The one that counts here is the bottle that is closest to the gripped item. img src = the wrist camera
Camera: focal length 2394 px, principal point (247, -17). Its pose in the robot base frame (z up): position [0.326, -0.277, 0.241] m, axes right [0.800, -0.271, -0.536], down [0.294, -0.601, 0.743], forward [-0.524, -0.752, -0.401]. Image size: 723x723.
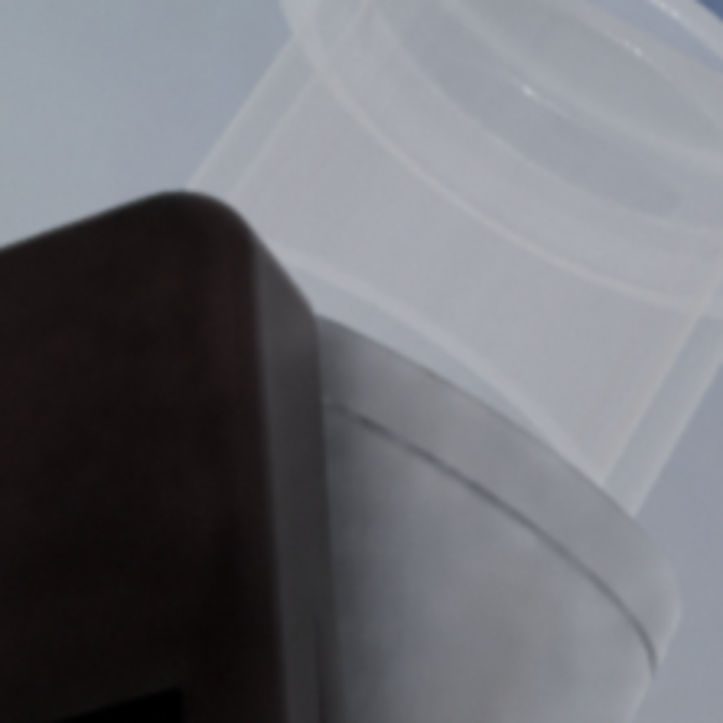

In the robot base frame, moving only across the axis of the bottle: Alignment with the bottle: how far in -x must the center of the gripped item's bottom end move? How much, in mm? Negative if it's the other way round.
0
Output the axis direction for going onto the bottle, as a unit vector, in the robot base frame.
[0.00, 0.00, -1.00]
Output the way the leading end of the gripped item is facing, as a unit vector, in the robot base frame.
[-0.07, 0.04, -1.00]
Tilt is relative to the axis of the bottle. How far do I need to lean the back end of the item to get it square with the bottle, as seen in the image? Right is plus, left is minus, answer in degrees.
-5°
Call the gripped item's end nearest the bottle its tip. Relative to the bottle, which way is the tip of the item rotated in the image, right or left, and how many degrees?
Left, 5 degrees
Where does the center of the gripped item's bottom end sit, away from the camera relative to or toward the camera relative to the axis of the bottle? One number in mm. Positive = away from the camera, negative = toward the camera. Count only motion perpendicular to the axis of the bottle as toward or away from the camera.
0
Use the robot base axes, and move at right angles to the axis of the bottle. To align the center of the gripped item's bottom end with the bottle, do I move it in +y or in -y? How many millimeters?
0 mm
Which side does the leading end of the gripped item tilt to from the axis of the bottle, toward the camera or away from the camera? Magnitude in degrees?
0 degrees
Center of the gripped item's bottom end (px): (350, 449)
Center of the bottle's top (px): (374, 398)
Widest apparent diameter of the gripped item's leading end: 726 px
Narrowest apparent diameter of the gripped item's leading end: 195 px
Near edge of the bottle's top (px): (423, 319)
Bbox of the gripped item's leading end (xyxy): [40, 248, 683, 634]
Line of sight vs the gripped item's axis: 75 degrees
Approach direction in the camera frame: [0.54, -0.74, 0.40]
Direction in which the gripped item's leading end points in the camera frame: [0.46, -0.79, 0.40]
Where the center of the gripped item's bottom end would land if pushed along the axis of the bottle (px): (379, 403)
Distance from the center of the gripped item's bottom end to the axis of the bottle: 0 mm
